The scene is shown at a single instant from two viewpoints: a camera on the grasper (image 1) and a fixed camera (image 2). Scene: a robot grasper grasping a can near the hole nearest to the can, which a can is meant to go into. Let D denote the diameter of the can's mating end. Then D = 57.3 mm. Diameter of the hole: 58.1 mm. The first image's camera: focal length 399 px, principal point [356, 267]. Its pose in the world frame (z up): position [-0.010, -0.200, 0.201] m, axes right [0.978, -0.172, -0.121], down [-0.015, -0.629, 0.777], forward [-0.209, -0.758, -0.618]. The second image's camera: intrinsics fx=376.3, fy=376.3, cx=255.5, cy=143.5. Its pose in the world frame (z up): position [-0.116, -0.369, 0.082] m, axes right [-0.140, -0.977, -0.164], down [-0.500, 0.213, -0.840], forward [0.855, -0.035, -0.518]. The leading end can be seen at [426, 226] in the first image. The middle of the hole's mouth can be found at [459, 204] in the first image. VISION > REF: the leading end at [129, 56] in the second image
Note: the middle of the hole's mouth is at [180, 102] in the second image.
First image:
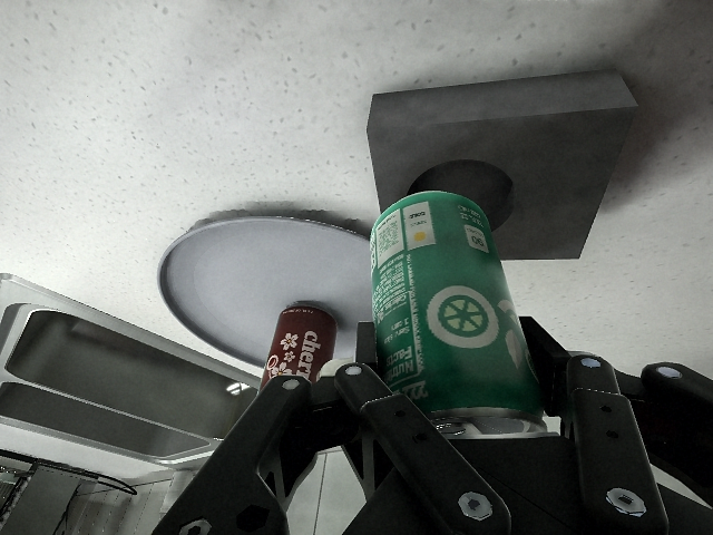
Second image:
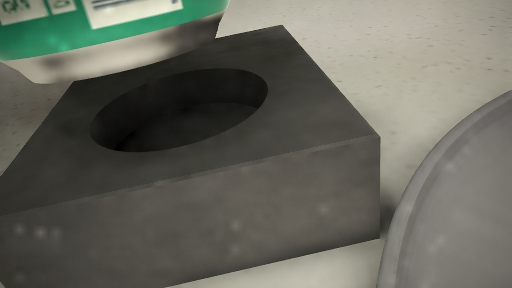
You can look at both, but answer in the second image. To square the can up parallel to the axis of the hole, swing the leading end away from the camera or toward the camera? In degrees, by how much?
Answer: away, 7°
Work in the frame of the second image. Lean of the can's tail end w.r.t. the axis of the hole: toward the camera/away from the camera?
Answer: away
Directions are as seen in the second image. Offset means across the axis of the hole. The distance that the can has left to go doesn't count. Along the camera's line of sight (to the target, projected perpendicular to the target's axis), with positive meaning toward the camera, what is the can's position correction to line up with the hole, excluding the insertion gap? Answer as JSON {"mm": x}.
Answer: {"mm": -15.3}
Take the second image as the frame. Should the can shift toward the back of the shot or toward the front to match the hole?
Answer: Toward the back
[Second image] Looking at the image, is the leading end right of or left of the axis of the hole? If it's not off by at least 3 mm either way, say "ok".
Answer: left
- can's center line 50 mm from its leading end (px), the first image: [440, 308]
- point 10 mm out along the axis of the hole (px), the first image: [459, 217]
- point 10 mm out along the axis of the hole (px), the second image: [171, 73]
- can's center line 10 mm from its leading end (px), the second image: [115, 16]
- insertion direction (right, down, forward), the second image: [0.16, 0.84, 0.52]
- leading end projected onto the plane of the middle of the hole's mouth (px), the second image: [155, 131]
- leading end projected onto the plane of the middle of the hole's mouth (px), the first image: [427, 196]
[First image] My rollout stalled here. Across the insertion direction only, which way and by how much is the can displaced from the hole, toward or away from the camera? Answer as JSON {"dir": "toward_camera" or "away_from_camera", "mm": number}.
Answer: {"dir": "toward_camera", "mm": 6.8}
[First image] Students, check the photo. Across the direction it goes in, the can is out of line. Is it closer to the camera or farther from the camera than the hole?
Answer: Closer
